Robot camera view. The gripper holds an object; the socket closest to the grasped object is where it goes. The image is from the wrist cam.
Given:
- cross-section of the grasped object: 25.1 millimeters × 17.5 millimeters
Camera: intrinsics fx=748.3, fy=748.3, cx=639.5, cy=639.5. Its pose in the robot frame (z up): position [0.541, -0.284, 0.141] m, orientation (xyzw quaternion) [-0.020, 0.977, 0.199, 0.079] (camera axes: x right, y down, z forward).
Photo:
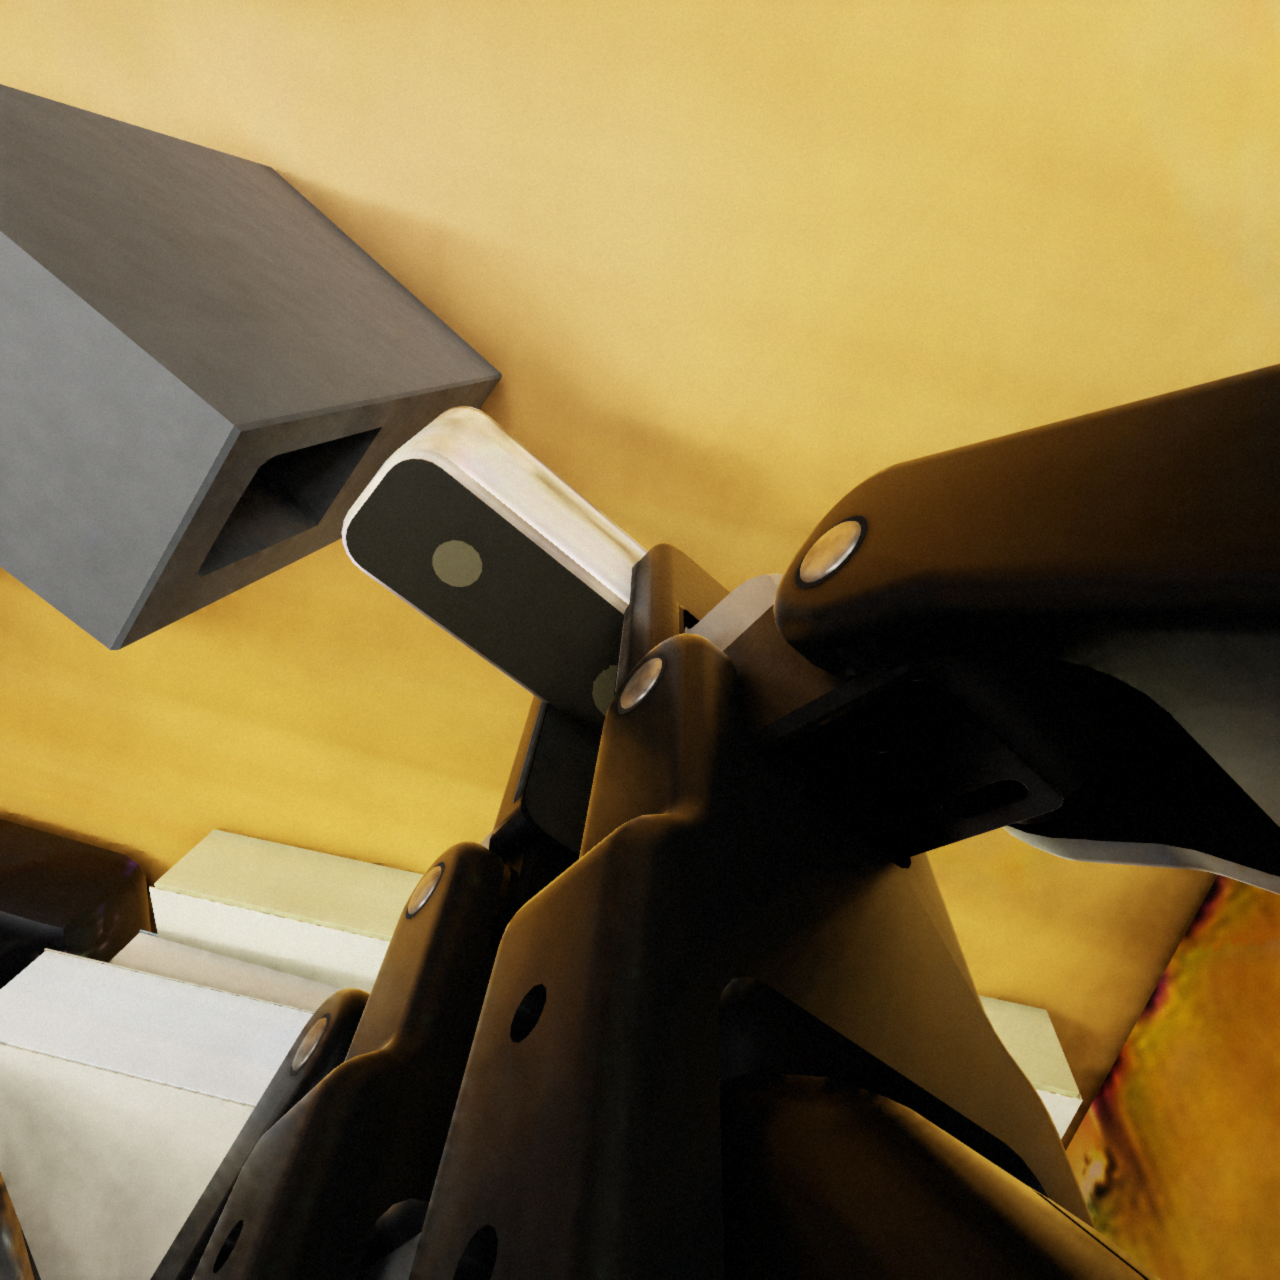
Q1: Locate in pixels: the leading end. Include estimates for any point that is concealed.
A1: [394, 461]

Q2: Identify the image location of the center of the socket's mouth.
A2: [294, 497]

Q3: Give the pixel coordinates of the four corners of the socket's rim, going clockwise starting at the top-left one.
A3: [262, 459], [382, 426], [317, 525], [190, 581]

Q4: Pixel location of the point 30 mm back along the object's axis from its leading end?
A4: [583, 610]

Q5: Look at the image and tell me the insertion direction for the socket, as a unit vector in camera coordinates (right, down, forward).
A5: [-0.75, -0.65, -0.14]

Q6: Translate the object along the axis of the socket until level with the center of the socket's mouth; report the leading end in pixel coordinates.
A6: [345, 419]

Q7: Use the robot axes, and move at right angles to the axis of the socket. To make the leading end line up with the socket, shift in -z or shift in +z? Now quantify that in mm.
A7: +z, 0.5 mm

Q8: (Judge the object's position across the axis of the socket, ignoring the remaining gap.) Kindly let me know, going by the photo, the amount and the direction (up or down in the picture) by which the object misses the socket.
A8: Up, 11.4 mm

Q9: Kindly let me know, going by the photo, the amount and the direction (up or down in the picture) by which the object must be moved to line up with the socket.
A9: Down, 11.4 mm

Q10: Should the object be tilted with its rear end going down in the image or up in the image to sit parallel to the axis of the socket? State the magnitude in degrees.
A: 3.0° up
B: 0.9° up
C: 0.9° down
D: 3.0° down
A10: D

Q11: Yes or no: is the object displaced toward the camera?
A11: Yes

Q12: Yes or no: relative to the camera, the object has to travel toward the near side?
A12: No

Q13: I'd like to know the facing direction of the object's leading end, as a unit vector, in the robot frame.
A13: [0.73, -0.66, 0.17]

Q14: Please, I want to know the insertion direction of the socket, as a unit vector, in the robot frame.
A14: [0.77, -0.64, 0.00]

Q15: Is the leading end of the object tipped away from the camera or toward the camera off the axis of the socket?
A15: toward

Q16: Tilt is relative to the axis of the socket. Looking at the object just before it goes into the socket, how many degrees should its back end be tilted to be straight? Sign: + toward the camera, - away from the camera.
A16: +9.5°

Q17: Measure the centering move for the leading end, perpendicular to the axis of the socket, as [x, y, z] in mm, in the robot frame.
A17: [8.1, 9.7, 0.5]

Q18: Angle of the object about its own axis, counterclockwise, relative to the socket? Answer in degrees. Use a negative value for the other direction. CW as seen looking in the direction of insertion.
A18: -3.3
